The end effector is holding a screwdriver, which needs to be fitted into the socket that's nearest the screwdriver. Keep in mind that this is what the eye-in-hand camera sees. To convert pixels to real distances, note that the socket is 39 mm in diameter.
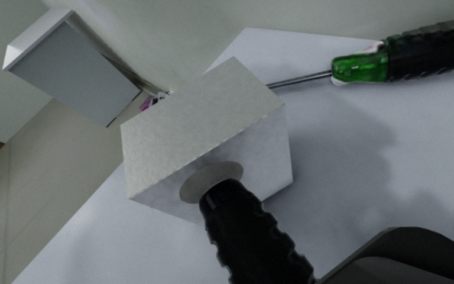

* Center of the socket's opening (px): (213, 184)
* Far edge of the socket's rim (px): (219, 197)
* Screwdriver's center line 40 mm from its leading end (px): (258, 255)
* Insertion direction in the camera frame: [-0.41, -0.68, 0.61]
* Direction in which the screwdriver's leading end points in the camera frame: [-0.55, -0.68, 0.48]
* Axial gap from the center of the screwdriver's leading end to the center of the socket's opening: 0.001 m
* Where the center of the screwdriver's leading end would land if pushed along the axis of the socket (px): (214, 186)
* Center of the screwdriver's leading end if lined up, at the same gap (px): (213, 185)
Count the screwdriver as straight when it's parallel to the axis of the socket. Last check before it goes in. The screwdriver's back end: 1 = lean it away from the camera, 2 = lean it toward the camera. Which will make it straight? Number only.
2
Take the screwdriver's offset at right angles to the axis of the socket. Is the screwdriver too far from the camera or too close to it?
Too far from the camera, by 3 mm.
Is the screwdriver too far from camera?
Yes
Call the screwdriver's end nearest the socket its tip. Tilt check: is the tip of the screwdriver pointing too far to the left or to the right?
left
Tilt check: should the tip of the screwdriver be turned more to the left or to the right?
right
